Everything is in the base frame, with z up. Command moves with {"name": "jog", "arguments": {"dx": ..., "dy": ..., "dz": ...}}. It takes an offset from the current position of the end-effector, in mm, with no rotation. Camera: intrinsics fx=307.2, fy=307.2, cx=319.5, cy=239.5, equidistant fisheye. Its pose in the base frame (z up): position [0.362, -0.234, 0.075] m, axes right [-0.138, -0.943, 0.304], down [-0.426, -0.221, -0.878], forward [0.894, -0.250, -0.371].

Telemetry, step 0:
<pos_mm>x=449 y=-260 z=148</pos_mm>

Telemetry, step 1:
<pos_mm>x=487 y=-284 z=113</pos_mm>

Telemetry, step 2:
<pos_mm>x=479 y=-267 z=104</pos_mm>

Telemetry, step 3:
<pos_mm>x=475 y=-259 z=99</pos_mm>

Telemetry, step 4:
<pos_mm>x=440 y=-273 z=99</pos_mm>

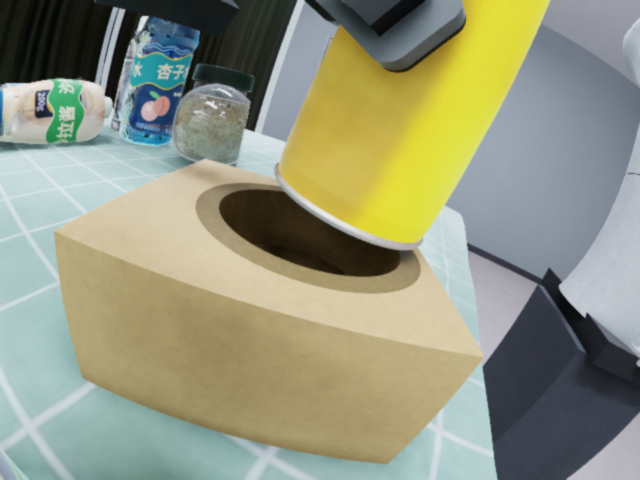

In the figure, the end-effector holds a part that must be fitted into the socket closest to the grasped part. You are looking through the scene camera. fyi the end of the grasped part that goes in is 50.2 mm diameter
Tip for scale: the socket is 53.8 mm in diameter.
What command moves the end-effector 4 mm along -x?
{"name": "jog", "arguments": {"dx": -4, "dy": 0, "dz": 0}}
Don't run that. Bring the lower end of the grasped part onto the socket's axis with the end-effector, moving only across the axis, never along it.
{"name": "jog", "arguments": {"dx": -7, "dy": 10, "dz": 0}}
